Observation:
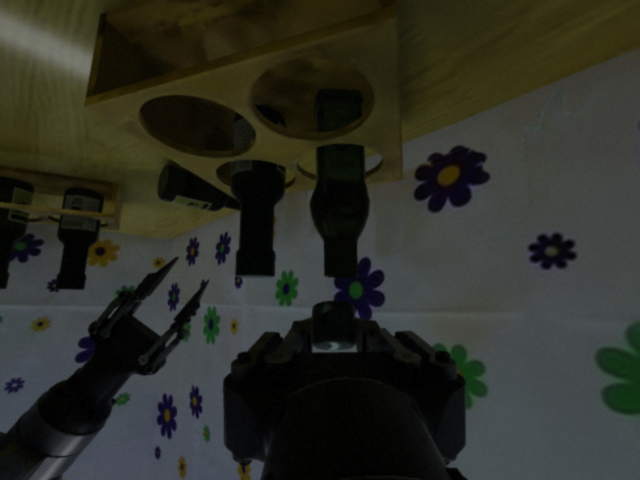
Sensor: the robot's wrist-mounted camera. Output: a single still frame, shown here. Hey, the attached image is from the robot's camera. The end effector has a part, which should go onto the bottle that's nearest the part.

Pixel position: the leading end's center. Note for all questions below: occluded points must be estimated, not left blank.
(333, 306)
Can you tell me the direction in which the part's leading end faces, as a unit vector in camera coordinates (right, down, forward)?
[0.00, -0.85, 0.53]
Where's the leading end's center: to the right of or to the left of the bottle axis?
Left
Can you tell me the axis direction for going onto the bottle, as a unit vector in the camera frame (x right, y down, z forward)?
[-0.01, -0.98, 0.21]
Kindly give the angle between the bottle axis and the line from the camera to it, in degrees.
85°
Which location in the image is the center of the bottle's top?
(341, 276)
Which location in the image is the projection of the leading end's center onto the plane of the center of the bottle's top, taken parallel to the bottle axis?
(332, 277)
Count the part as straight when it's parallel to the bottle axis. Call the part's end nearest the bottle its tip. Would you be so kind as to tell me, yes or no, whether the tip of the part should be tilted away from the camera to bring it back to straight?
No
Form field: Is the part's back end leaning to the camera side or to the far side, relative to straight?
The back end leans 20° to the camera side.
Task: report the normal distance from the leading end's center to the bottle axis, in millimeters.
9 mm
